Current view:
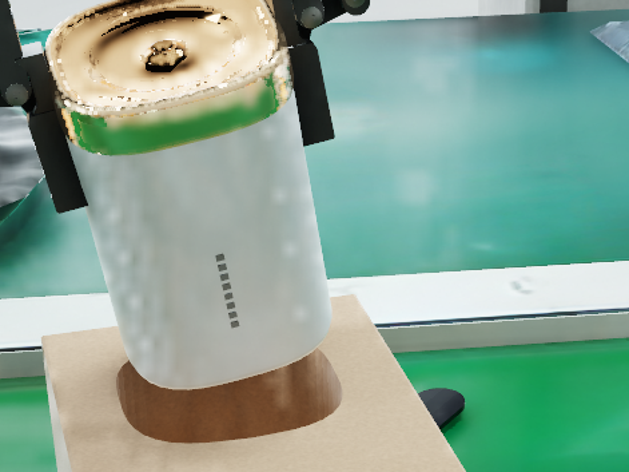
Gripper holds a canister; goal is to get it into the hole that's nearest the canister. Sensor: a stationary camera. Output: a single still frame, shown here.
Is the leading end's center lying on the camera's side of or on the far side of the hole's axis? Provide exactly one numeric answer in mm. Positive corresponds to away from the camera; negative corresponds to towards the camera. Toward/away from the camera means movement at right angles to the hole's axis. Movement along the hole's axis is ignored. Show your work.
Leading end at (225, 319), hole at (228, 385)
Gap along the axis ≈ 15.0 mm
Pushed straight in, it lands at (229, 375)
Its miss has a component of 9.5 px away from the camera
Scale that way ≈ 1.96 px/mm
Offset = 9.5 / 1.96 = 4.8 mm
So: +4.8

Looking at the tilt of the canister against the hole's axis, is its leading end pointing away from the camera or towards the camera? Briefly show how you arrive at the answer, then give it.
If it were straight, the canister would be seen about 64° from end-on
It's seen about 53° from end-on
Its back end leans 64 - 53 = 11° towards the camera, so its leading end points away from the camera
So: away

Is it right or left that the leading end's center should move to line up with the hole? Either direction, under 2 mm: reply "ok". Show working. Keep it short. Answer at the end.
Leading end at (225, 319), hole at (228, 385)
Gap along the axis ≈ 15.0 mm
Pushed straight in, it lands at (229, 375)
Its miss has a component of 1.2 px right
Scale that way ≈ 4.21 px/mm
Offset = 1.2 / 4.21 = 0.3 mm
So: ok

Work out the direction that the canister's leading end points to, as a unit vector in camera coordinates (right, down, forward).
[0.11, 0.75, 0.65]

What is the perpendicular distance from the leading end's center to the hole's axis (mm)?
4.8
